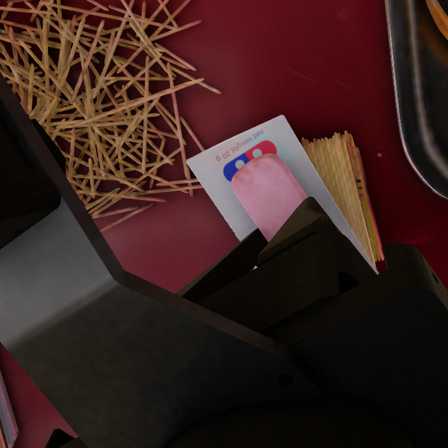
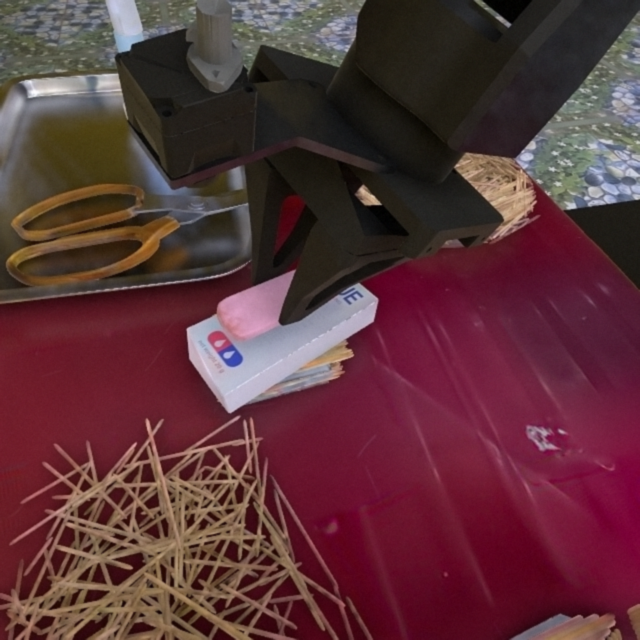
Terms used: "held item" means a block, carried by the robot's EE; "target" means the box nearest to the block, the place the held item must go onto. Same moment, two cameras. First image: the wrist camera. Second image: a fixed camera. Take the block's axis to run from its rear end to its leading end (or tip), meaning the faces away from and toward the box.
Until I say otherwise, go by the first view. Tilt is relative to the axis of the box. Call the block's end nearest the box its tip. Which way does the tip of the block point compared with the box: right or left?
Right

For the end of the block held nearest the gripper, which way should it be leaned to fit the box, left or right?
right

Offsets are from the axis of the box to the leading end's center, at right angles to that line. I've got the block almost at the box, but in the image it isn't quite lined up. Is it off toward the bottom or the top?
top

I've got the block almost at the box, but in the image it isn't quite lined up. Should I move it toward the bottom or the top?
bottom

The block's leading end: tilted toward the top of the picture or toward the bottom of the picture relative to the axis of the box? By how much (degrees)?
14° up

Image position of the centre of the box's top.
[295, 229]

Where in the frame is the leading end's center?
[295, 226]

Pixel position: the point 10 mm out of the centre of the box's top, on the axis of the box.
[293, 231]

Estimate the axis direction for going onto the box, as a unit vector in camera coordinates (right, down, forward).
[0.00, -0.02, 1.00]

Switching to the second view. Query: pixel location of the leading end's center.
[277, 303]

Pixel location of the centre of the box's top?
[281, 316]

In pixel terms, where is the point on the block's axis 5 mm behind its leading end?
[279, 298]

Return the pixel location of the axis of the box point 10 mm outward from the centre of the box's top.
[281, 304]

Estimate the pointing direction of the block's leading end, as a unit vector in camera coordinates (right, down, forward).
[-0.28, 0.53, 0.80]

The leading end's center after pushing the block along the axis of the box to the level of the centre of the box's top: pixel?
[277, 315]

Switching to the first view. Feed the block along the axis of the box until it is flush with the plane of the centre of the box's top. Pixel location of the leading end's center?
[296, 224]
